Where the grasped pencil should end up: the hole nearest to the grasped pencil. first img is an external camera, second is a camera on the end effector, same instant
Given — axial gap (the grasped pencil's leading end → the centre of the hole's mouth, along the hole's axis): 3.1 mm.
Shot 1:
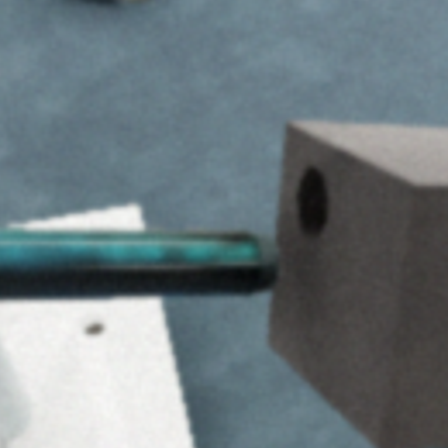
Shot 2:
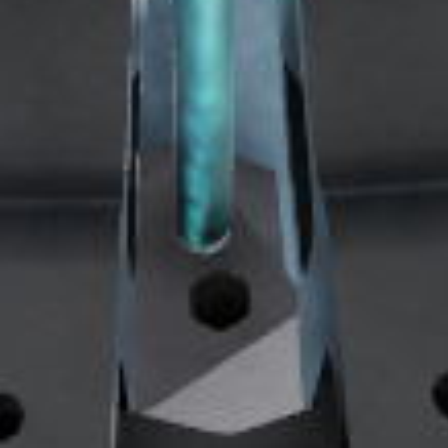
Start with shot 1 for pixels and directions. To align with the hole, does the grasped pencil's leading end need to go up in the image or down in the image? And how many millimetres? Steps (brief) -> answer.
Leading end at (272, 262), hole at (312, 203)
Gap along the axis ≈ 3.1 mm
Pushed straight in, it lands at (297, 262)
Its miss has a component of 58.3 px down in the image
Scale that way ≈ 9.09 px/mm
Offset = 58.3 / 9.09 = 6.4 mm
So: Up, 6.4 mm
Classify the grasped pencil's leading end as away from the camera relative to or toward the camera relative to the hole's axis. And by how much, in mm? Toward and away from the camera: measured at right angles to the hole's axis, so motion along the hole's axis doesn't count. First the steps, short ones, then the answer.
Shot 1: leading end at (272, 262), hole at (312, 203)
Shot 2: leading end at (203, 233), hole at (219, 300)
Let g be the gap along the axis, d the offset away from shot 1's camera, and s the offset downward in shot 1
s ≈ 6.4 mm
In shot 1 it looks 4.5 mm out along the axis: 0.91 g + 0.42 d - 0.01 s = 4.5
In shot 2 it looks -2.1 mm across the axis (right is positive): 0.65 d - 0.76 s = -2.1
Solving: g = 3.1 mm, d = 4.3 mm
So: Away, 4.3 mm
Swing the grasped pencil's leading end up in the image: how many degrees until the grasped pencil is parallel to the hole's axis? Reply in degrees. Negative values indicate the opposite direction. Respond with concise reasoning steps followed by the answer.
Leading end at (272, 262)
20 mm back along its center line: (93, 264)
If it were straight, that would be at (93, 266)
The difference has a component of 2.7 px up in the image
At about 9.8 px/mm, that's 2.7 / 9.8 = 0.3 mm
Its tail end leans asin(0.3 / 20) = 1° that way, so its leading end points down in the image
So: 1
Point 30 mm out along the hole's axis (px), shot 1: (27, 202)
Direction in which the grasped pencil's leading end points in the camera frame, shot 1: [0.87, -0.08, 0.49]
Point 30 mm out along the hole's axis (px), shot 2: (220, 157)
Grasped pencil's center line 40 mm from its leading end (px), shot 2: (202, 39)
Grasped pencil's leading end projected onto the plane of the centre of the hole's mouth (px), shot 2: (203, 247)
